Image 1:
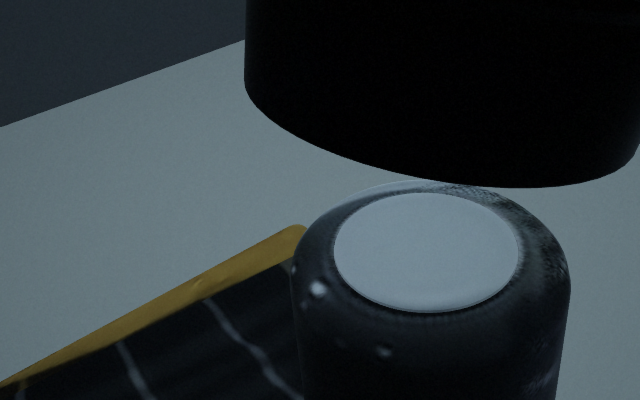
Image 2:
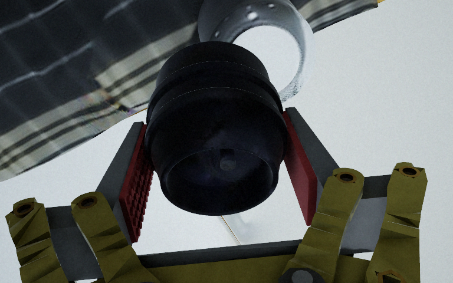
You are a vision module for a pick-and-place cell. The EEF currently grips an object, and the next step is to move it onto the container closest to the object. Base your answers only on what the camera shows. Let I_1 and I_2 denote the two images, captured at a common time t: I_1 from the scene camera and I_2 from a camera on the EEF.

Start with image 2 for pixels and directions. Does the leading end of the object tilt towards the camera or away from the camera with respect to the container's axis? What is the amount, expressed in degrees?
towards, 13 degrees
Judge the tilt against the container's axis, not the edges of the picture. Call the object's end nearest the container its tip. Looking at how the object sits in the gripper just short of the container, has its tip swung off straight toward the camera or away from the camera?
Its tip has swung 13° toward the camera.
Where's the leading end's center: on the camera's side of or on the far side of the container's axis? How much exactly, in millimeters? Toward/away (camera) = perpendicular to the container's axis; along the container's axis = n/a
camera's side, 16 mm
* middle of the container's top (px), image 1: x=421, y=244
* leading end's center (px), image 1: x=432, y=94
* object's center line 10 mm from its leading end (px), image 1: x=446, y=31
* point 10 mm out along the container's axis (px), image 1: x=421, y=215
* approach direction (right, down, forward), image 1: [0.12, 0.81, 0.57]
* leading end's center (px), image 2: x=213, y=90
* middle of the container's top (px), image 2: x=262, y=62
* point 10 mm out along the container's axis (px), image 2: x=264, y=68
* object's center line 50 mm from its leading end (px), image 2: x=218, y=164
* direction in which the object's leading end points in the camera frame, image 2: [-0.07, -0.73, 0.68]
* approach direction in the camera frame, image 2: [-0.05, -0.55, 0.83]
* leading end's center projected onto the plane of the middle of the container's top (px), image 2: x=211, y=50
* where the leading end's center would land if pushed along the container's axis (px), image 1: x=432, y=347
